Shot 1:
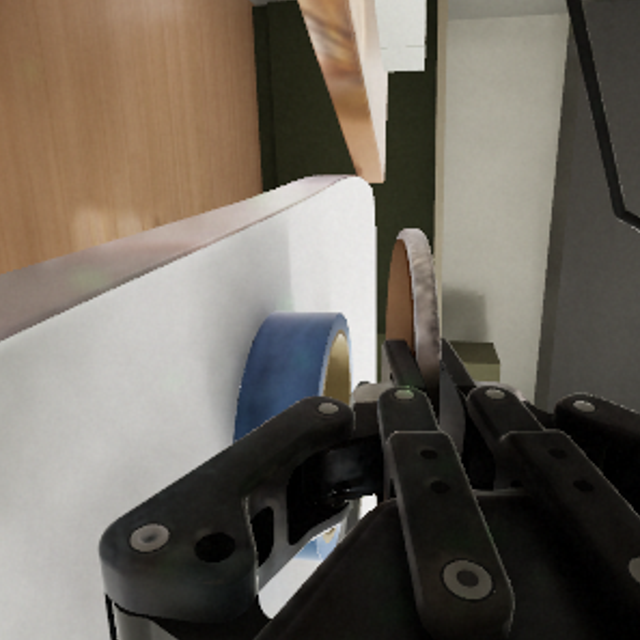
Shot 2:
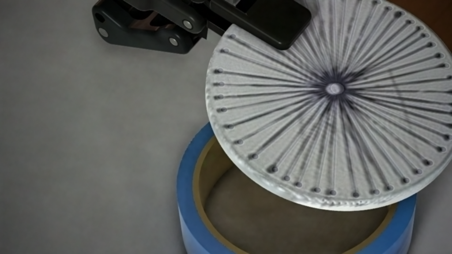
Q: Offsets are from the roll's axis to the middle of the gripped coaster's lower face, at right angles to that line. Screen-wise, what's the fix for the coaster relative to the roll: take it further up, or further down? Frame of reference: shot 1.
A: Take it further down on the screen.
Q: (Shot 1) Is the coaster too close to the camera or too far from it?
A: Too close
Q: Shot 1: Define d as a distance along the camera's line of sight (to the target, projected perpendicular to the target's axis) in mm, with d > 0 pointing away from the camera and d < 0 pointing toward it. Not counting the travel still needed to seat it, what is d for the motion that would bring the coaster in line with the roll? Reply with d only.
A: 13.6
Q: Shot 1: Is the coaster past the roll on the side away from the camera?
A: No
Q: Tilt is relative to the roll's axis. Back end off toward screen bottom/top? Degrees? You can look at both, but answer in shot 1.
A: Toward screen top, 2.3°
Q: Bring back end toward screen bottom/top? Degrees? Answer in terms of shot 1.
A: Toward screen bottom, 2.3°
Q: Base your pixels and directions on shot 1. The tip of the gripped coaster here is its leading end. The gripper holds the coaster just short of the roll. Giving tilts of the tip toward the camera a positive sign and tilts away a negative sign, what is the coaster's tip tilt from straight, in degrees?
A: +8.2°
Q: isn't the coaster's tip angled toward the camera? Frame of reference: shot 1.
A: yes
